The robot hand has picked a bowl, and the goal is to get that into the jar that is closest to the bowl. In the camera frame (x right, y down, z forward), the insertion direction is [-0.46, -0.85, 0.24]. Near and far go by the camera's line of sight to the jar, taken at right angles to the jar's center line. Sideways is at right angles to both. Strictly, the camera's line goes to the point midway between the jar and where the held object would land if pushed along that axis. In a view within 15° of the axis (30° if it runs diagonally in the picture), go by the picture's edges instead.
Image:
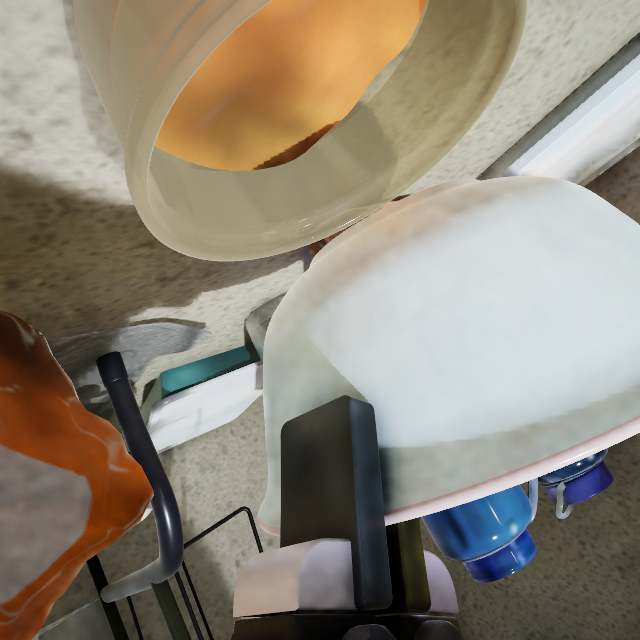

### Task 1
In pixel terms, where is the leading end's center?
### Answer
[393, 229]
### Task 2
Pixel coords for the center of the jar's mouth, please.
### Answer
[339, 145]
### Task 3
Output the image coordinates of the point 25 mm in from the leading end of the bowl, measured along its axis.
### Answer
[426, 299]
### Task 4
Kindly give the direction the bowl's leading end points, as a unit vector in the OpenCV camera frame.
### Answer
[-0.41, -0.91, 0.11]
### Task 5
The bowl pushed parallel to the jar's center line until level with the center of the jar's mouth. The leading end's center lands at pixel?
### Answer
[376, 201]
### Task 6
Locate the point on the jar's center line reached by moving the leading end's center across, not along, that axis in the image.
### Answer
[361, 181]
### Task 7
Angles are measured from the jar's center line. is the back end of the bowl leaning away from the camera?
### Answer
yes
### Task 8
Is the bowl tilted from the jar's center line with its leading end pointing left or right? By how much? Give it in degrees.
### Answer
right, 6°
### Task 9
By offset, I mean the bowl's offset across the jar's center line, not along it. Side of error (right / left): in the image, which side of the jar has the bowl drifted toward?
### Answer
Right
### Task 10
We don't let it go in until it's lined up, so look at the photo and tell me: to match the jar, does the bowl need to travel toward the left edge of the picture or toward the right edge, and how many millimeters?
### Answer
Toward the left edge, 1 mm
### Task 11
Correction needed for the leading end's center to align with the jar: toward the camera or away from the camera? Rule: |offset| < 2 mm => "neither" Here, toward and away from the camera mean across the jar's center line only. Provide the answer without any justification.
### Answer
toward
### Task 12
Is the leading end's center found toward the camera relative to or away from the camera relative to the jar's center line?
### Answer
away
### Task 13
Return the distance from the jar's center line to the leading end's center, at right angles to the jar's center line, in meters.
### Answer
0.043 m
